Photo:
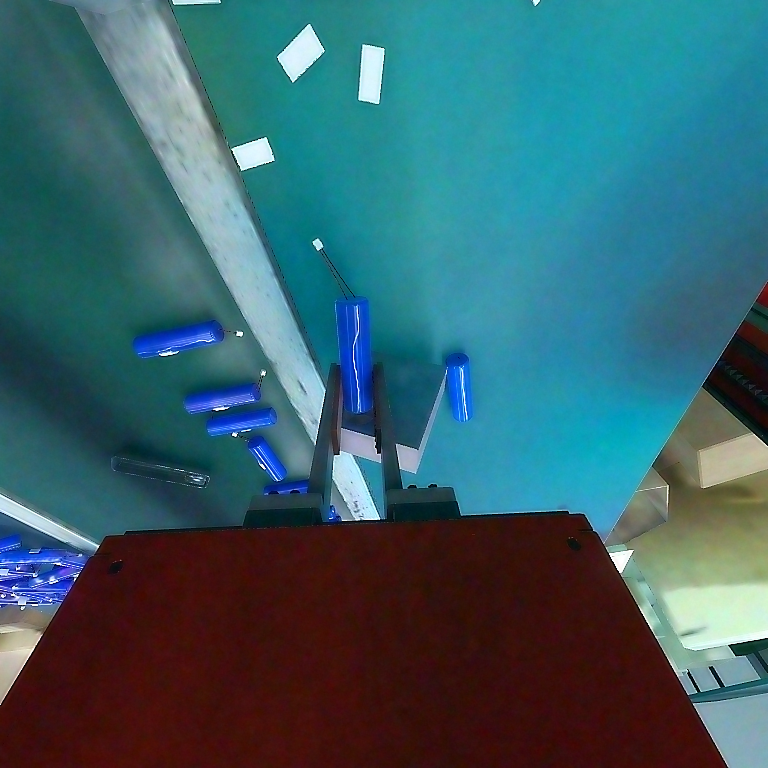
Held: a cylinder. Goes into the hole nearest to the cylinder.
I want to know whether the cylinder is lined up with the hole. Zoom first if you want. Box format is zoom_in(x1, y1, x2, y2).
zoom_in(280, 290, 450, 460)
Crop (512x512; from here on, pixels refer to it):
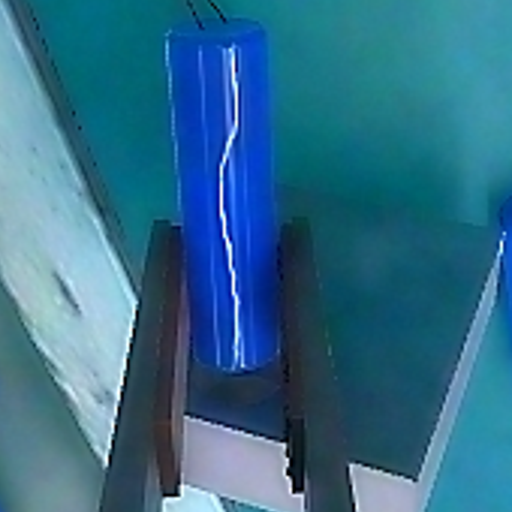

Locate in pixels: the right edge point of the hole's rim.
(288, 364)

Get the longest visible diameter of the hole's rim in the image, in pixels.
95

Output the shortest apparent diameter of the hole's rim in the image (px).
69

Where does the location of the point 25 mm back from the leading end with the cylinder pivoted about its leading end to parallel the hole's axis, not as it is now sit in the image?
(228, 261)

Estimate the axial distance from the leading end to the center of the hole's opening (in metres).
0.0051

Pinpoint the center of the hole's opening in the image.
(240, 369)

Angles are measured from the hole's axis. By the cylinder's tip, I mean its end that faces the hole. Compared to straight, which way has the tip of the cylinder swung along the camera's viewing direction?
Toward the camera

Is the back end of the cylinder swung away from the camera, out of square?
Yes

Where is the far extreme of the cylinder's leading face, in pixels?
(234, 330)

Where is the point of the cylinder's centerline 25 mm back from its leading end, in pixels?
(229, 242)

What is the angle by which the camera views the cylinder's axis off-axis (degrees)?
60

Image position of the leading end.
(236, 351)

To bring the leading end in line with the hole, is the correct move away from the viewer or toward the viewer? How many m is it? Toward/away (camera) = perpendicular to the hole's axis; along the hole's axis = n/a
0.0003 m toward

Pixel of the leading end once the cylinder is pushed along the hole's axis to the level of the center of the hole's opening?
(238, 368)

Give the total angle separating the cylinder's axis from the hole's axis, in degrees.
16
